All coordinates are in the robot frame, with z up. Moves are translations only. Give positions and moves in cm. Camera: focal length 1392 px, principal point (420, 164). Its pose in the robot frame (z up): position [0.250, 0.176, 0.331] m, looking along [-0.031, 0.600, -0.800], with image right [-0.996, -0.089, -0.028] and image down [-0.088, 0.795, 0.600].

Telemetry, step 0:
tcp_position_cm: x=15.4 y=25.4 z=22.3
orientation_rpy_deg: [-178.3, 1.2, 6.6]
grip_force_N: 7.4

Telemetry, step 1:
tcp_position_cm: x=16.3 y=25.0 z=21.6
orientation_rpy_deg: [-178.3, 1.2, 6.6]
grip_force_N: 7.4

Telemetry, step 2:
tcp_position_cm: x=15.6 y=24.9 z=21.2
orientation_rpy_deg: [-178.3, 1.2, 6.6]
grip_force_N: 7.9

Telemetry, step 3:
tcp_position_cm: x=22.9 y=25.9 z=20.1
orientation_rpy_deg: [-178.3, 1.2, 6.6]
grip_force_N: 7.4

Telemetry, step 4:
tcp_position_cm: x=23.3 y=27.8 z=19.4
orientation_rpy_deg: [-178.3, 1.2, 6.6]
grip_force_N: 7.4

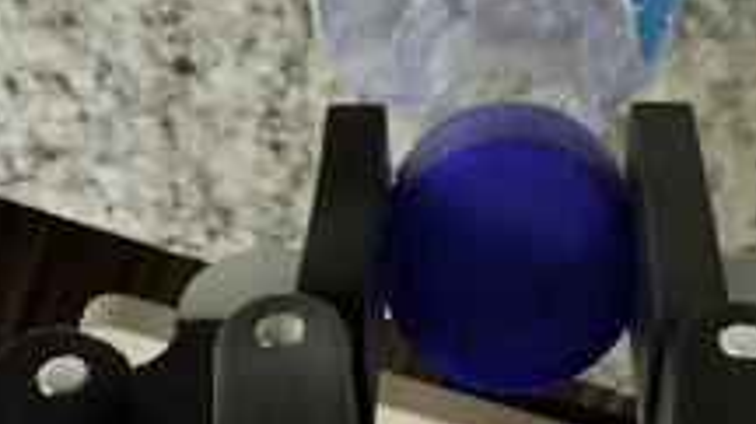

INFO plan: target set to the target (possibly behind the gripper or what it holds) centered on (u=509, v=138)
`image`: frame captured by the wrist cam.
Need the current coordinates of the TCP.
x=23.3 y=27.8 z=19.4
